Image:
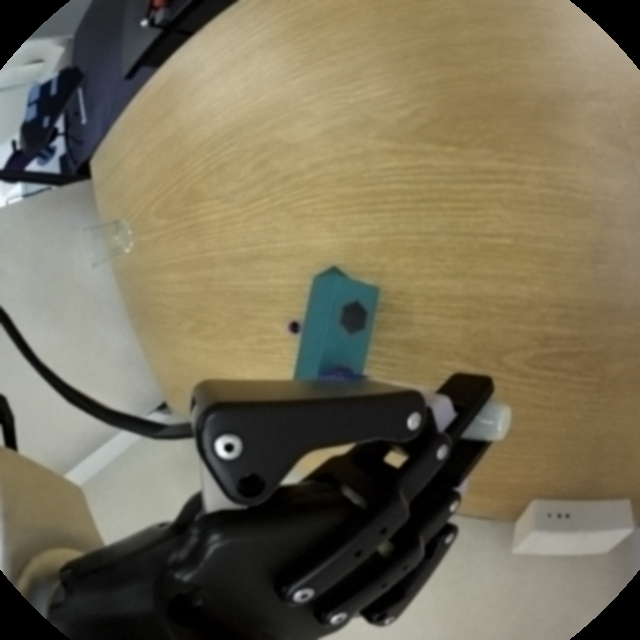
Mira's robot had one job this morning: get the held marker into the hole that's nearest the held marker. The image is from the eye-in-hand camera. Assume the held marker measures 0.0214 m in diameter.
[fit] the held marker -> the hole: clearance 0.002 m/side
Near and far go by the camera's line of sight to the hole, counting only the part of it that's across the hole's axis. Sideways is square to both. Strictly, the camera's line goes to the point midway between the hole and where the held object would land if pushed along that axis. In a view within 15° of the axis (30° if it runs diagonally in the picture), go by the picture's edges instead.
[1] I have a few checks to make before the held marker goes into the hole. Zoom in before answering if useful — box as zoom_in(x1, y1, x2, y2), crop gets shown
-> zoom_in(270, 330, 400, 460)
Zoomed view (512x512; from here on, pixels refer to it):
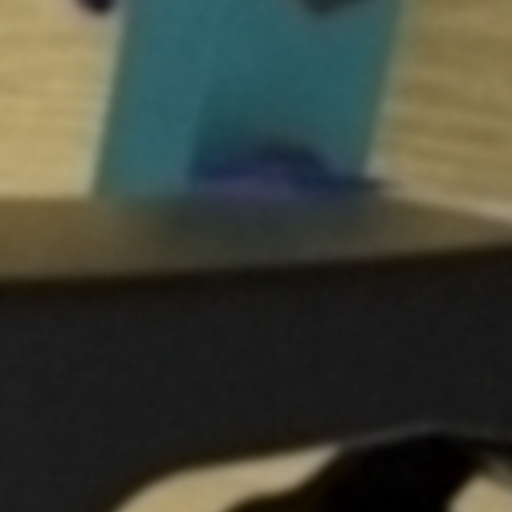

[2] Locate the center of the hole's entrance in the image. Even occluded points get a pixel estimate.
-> (278, 207)

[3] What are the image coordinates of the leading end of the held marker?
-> (215, 207)

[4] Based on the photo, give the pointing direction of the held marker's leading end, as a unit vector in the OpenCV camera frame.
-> [-0.54, 0.04, 0.84]

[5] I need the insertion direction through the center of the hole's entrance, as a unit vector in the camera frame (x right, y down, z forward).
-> [-0.43, -0.08, 0.90]

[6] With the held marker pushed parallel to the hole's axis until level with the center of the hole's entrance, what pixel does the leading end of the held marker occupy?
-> (211, 204)

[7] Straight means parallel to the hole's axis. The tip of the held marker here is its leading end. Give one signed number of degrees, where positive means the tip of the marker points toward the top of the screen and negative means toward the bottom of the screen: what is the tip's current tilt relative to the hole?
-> -9

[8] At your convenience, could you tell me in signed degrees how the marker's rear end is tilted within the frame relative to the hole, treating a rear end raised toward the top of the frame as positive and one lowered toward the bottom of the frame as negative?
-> +9°

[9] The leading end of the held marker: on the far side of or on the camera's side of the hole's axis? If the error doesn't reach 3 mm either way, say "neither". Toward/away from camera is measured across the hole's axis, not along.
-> Camera's side

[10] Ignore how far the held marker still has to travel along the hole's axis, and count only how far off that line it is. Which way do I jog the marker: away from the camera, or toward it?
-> away
